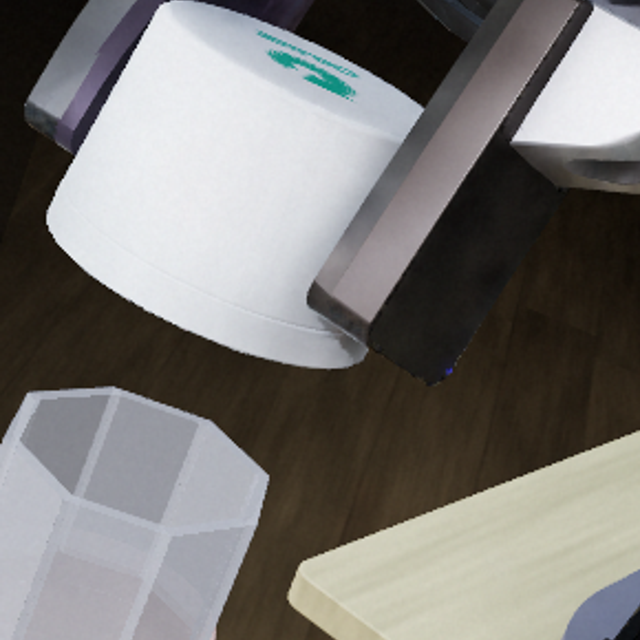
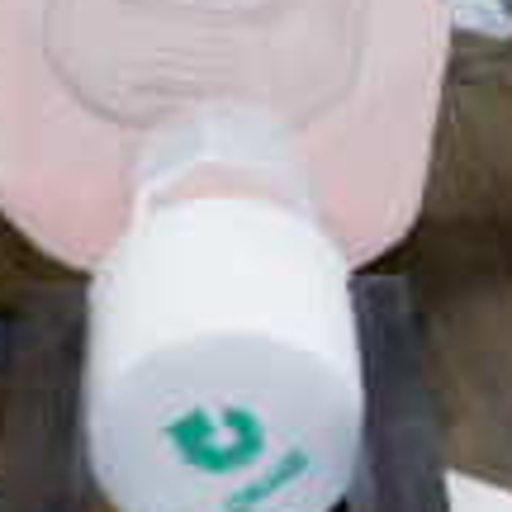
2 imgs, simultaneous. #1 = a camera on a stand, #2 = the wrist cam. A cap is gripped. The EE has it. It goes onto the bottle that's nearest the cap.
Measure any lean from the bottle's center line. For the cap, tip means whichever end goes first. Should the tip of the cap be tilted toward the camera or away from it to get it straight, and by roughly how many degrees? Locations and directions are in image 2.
Away from the camera, 7.5°
